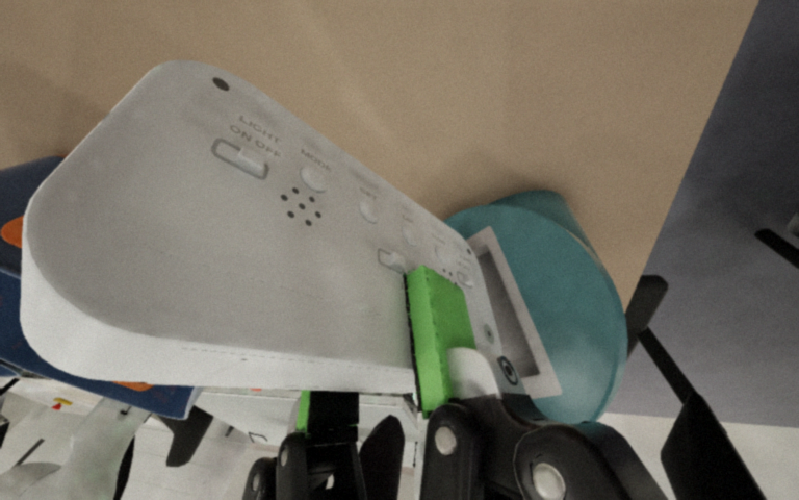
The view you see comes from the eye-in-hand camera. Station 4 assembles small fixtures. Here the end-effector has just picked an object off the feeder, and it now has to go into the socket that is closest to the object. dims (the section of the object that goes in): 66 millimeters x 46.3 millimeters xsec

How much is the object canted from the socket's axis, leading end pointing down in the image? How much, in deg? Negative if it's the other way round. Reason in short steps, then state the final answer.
Leading end at (453, 316)
50 mm back along its center line: (385, 291)
If it were straight, that would be at (377, 315)
The difference has a component of 23.9 px up in the image
At about 2.48 px/mm, that's 23.9 / 2.48 = 9.6 mm
Its back end leans asin(9.6 / 50) = 11° that way, so its leading end points down in the image
Answer: 11
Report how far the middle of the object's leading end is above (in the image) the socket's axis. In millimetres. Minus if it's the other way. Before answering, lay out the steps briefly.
Leading end at (453, 316), socket at (471, 317)
Gap along the axis ≈ 13.8 mm
Pushed straight in, it lands at (468, 316)
Its miss has a component of 0.5 px up in the image
Scale that way ≈ 1.84 px/mm
Offset = 0.5 / 1.84 = 0.3 mm
Answer: 0.3
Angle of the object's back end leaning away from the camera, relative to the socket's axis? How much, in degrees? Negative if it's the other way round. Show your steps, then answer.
Leading end at (453, 316)
50 mm back along its center line: (385, 291)
If it were straight, that would be at (377, 315)
The difference has a component of 4.6 px towards the camera
At about 1.5 px/mm, that's 4.6 / 1.5 = 3.1 mm
Its back end leans asin(3.1 / 50) = 4° that way, so its leading end points away from the camera
Answer: -4
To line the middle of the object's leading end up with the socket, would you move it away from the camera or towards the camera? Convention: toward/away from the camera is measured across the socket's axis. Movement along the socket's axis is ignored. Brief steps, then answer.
Leading end at (453, 316), socket at (471, 317)
Gap along the axis ≈ 13.8 mm
Pushed straight in, it lands at (468, 316)
Its miss has a component of 3.2 px away from the camera
Scale that way ≈ 1.53 px/mm
Offset = 3.2 / 1.53 = 2.1 mm
Answer: Towards
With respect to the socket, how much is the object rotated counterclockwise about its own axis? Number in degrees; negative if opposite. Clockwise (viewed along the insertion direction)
-1
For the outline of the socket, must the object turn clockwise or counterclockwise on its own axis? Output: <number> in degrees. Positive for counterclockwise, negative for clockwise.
1
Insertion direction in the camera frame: [0.75, 0.17, 0.64]
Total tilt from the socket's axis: 12°
